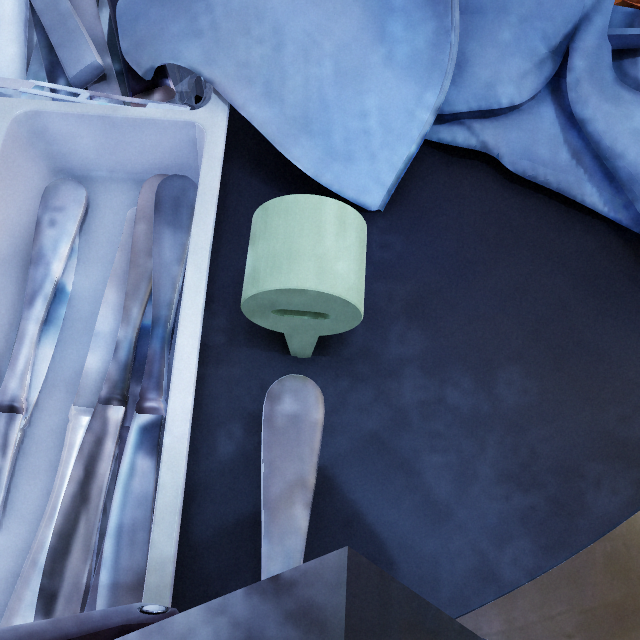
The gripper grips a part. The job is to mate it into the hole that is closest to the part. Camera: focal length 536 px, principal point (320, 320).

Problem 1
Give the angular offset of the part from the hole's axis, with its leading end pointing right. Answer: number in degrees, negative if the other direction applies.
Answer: 0
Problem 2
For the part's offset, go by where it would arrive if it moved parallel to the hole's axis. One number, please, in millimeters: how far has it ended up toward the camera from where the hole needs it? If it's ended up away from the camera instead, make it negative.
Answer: +1.5 mm
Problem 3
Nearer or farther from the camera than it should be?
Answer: nearer
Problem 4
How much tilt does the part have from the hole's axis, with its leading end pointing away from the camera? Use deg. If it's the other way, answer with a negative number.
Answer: 6
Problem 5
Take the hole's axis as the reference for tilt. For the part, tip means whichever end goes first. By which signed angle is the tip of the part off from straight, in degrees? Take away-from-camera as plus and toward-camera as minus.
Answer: +6°
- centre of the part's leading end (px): (296, 375)
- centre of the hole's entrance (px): (301, 314)
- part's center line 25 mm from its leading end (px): (291, 444)
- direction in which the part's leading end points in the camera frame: [0.05, -0.88, 0.47]
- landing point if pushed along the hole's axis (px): (302, 312)
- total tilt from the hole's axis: 6°
